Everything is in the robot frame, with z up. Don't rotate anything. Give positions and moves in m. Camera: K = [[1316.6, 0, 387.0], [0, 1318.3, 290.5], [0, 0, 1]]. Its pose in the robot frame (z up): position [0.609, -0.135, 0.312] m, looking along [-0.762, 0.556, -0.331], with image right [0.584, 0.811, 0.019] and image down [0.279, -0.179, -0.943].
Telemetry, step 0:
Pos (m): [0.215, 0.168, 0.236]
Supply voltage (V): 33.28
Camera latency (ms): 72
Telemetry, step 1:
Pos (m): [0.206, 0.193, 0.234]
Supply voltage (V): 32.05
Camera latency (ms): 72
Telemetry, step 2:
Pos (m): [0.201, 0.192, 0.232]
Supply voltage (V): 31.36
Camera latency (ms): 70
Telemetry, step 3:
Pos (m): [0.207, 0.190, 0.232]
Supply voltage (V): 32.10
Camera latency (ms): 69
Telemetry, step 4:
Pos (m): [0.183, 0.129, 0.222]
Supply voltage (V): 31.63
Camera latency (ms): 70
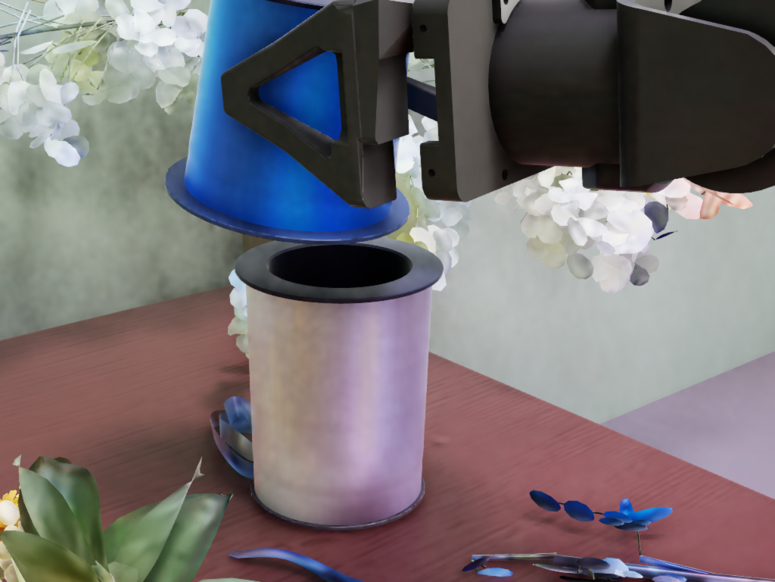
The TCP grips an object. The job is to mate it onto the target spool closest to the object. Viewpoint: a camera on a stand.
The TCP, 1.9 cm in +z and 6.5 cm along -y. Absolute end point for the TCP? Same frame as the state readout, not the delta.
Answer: [0.183, 0.064, 0.241]
